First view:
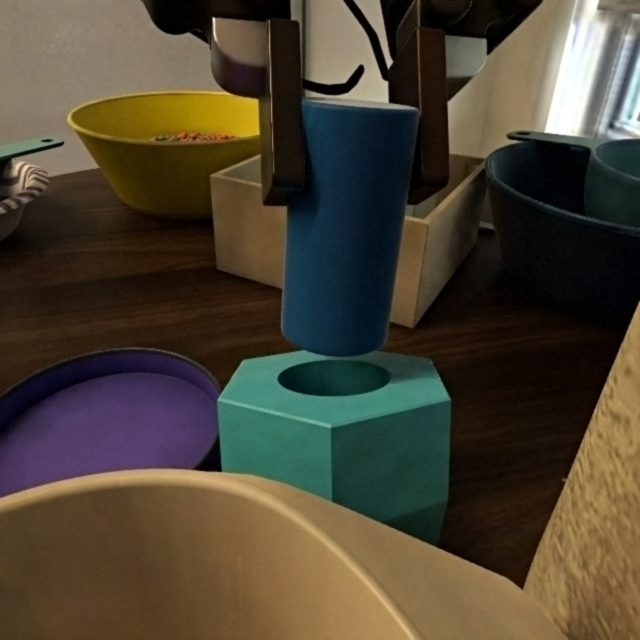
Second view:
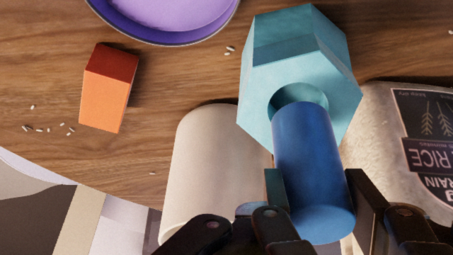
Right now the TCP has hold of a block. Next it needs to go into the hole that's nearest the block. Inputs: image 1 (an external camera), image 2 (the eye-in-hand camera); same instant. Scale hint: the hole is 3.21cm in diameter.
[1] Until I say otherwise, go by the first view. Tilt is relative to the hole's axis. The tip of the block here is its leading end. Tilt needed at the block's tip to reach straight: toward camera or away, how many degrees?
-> Toward, 12°
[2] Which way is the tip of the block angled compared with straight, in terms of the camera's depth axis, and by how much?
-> Away from the camera, 12°
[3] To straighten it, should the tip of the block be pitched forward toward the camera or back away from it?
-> The tip should be pitched forward toward the camera.
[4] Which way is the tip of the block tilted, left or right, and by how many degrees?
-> Left, 6 degrees
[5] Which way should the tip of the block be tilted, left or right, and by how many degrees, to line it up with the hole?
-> Right, 6 degrees
